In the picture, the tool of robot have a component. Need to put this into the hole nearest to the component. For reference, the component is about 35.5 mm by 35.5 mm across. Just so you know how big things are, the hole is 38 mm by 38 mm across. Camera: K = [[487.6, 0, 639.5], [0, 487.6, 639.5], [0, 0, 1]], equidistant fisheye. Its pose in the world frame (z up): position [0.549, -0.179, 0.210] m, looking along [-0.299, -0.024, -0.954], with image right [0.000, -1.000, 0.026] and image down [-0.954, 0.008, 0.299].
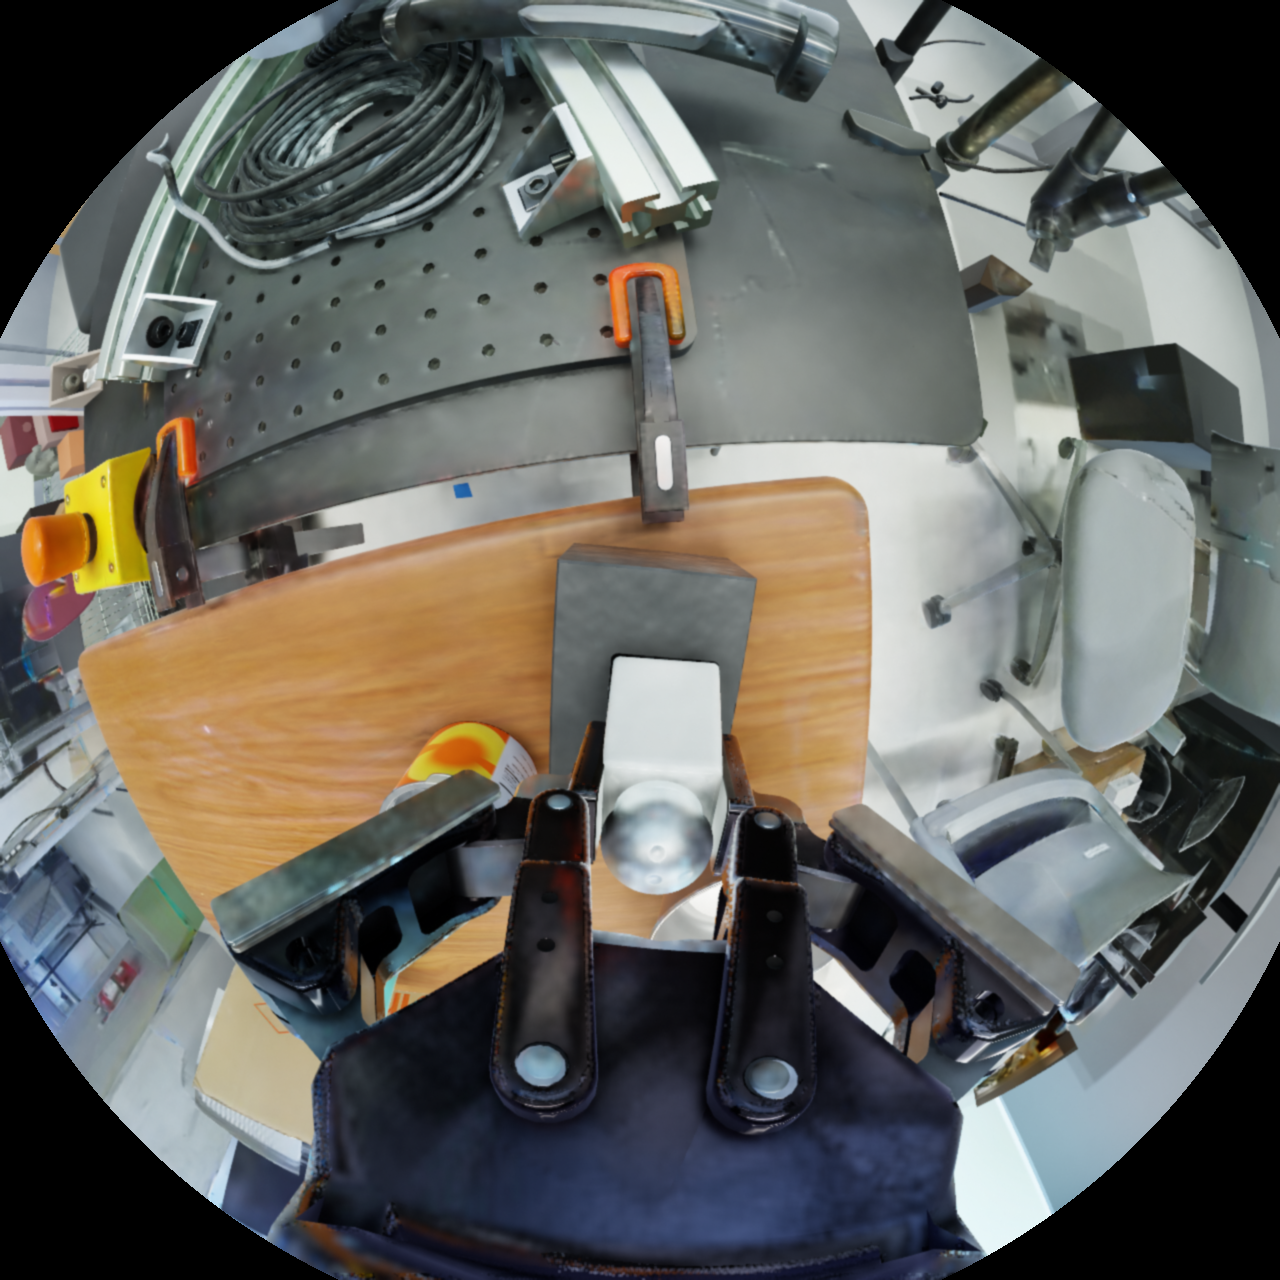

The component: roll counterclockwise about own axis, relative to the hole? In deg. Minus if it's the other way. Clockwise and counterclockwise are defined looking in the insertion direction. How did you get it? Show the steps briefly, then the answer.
Across its leading end, its midline runs from [612, 701] to [713, 708]
Matched to the hole, that would run from [612, 699] to [713, 710]
So it's rolled about 3° counterclockwise
Answer: 3
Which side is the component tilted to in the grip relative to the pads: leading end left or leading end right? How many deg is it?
0 degrees
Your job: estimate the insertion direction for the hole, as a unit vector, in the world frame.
[0.00, 0.00, -1.00]
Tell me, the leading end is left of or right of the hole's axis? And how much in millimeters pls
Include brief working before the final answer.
Leading end at [663, 705], hole at [660, 707]
Gap along the axis ≈ 3.8 mm
Pushed straight in, it lands at [662, 700]
Its miss has a component of 3.0 px right
Scale that way ≈ 2.8 px/mm
Offset = 3.0 / 2.8 = 1.1 mm
Answer: 1.1 mm right
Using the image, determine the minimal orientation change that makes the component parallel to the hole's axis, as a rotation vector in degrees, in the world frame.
[5, 4, 0]
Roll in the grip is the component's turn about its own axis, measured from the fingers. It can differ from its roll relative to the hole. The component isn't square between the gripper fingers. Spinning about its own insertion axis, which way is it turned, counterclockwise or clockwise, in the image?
counterclockwise
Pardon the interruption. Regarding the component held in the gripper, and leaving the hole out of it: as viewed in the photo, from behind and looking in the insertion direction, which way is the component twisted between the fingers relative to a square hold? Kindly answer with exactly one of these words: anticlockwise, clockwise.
anticlockwise
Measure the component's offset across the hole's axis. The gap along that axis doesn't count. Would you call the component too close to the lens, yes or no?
Yes
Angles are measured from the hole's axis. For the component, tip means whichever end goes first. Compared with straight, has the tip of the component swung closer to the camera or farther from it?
closer
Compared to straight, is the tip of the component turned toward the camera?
Yes
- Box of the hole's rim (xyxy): [603, 652, 720, 755]
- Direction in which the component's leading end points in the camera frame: [0.06, -0.36, 0.93]
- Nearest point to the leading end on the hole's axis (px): [660, 711]
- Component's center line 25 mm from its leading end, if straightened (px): [668, 740]
